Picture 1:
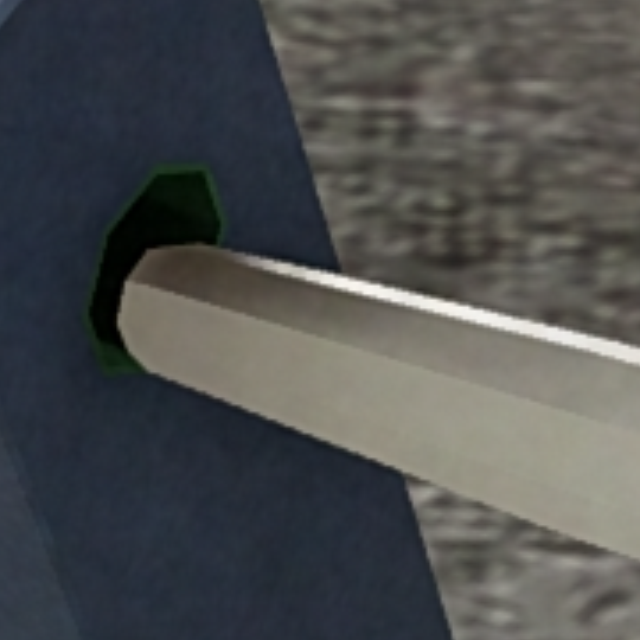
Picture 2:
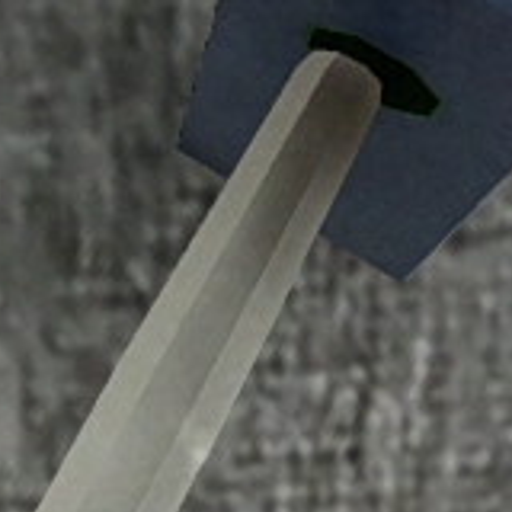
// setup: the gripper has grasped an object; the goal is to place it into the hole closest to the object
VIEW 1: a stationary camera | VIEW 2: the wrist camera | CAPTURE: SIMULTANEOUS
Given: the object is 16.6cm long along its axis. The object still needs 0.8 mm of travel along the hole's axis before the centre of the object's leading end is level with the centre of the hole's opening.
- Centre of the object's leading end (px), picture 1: x=149, y=299
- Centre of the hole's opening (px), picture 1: x=155, y=269
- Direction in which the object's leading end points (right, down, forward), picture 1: [-0.77, -0.28, 0.57]
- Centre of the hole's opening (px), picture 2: x=372, y=72
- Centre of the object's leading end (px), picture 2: x=346, y=71
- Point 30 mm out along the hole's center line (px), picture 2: x=157, y=425
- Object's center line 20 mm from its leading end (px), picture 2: x=214, y=313
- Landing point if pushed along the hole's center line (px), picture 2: x=352, y=61
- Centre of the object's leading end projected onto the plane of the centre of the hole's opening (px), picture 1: x=138, y=294
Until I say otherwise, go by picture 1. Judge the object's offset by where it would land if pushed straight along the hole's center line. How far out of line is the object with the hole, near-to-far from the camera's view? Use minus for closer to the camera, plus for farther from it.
-0.7 mm
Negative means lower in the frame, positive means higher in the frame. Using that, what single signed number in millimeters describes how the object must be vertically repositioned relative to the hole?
+1.6 mm
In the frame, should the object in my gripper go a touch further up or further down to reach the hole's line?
up
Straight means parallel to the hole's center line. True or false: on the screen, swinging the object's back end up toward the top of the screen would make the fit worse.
True
